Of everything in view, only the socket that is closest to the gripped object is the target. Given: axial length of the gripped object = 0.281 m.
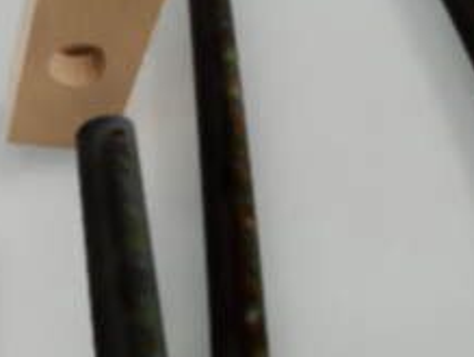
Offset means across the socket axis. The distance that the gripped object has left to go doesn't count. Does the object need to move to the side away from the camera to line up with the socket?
No
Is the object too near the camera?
No
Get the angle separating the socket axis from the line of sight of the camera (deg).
45
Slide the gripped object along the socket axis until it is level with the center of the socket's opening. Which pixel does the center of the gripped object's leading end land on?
[100, 68]
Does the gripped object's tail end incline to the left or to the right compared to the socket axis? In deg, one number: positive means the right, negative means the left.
1
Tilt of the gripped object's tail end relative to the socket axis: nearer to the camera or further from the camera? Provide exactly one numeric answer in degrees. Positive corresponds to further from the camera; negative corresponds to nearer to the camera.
-1
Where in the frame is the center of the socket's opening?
[78, 65]
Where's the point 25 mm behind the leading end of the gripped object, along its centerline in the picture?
[113, 201]
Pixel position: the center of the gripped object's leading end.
[106, 134]
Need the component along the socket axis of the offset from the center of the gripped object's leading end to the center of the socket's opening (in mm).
27.8
